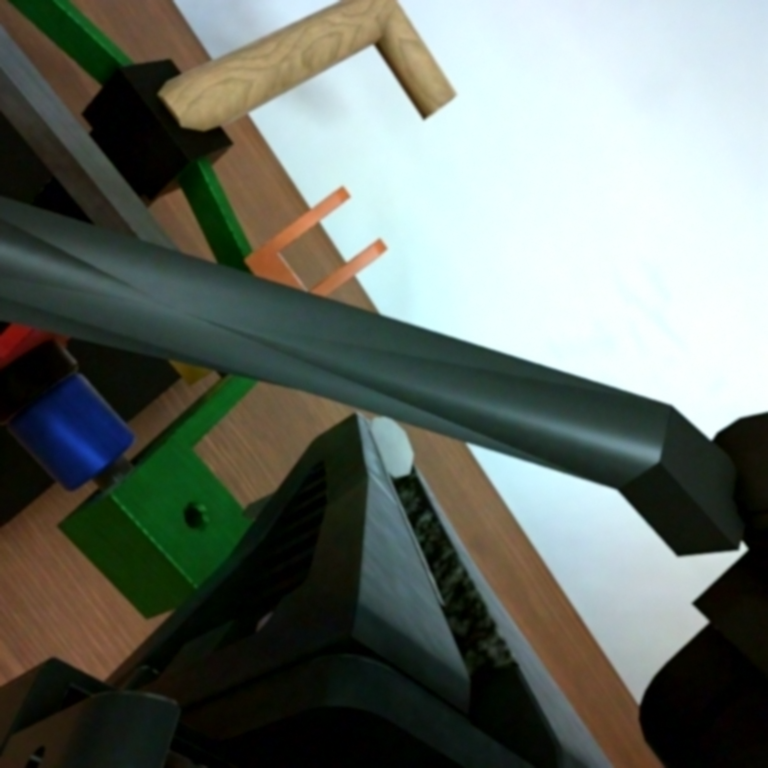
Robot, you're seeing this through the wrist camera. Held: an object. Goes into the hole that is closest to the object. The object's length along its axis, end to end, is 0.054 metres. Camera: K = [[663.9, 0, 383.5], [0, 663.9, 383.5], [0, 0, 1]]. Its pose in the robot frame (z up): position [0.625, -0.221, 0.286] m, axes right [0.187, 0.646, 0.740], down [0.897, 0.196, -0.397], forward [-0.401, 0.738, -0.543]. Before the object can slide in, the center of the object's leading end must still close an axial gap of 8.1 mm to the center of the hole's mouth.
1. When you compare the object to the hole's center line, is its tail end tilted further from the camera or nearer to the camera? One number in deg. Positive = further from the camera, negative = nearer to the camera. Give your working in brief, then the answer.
Leading end at x=243, y=515
50 mm back along its center line: x=379, y=452
If it were straight, that would be at x=381, y=451
The difference has a component of 2.1 px nearer to the camera
At about 2.58 px/mm, that's 2.1 / 2.58 = 0.8 mm
Its tail end leans asin(0.8 / 50) = 1° that way, so its leading end points further from the camera
=> -1
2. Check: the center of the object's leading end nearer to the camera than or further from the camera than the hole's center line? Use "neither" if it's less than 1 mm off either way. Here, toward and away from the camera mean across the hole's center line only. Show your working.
Leading end at x=243, y=515, hole at x=196, y=516
Gap along the axis ≈ 8.1 mm
Pushed straight in, it lands at x=225, y=524
Its miss has a component of 23.5 px further from the camera
Scale that way ≈ 3.02 px/mm
Offset = 23.5 / 3.02 = 7.8 mm
=> Further
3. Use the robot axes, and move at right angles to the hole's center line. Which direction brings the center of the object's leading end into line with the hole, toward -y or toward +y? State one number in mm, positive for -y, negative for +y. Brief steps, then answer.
Move toward the bottom of the picture ≈ -5.2 mm, along [0.92, 0.40, 0.00]
Move further from the camera ≈ -7.8 mm, along [-0.40, 0.92, 0.00]
y: -5.2 × 0.4 + -7.8 × 0.92 = -9.3 mm
=> 9.3
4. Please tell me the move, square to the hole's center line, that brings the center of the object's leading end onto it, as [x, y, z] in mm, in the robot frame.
[-1.6, -9.2, 0.0]
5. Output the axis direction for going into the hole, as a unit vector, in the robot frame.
[0.00, 0.00, -1.00]
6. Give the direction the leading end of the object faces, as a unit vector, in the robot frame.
[0.00, 0.02, -1.00]
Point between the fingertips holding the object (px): x=369, y=452
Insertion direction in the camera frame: [-0.74, 0.40, 0.54]
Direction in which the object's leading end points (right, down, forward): [-0.73, 0.40, 0.56]
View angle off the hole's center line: 38°
